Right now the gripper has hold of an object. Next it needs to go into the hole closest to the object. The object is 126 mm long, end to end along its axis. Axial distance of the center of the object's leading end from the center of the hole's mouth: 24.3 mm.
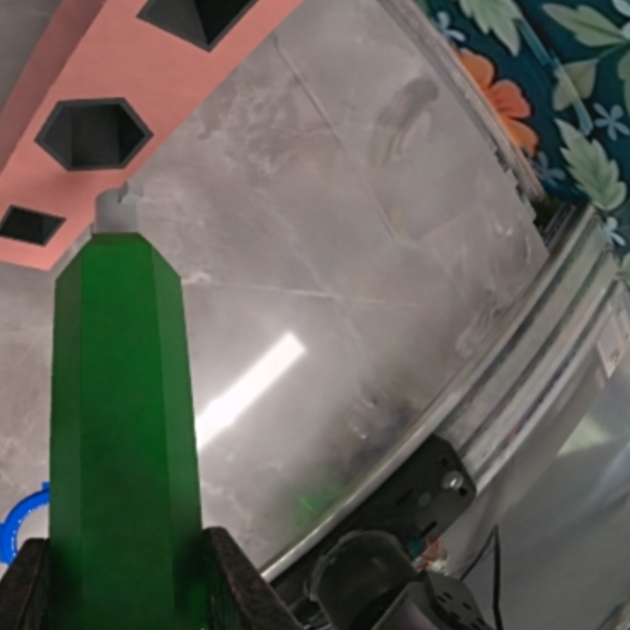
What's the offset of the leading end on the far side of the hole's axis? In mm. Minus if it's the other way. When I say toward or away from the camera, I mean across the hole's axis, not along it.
+2.0
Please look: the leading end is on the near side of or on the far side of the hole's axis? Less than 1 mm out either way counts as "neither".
Far side
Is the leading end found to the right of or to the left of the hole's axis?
Right
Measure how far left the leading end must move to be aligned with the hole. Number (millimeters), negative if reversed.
+5.6
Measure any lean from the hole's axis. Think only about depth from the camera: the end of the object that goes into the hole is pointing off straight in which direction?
Away from the camera
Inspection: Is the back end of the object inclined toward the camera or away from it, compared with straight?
The back end is inclined 6° toward the camera.
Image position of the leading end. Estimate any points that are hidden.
(115, 202)
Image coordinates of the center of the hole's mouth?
(93, 137)
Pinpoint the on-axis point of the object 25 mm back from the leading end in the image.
(117, 274)
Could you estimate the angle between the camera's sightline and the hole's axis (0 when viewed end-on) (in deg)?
46
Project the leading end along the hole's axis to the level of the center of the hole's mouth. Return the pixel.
(112, 140)
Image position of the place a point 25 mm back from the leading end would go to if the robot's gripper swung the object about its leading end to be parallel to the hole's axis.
(119, 279)
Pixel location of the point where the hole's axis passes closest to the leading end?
(95, 198)
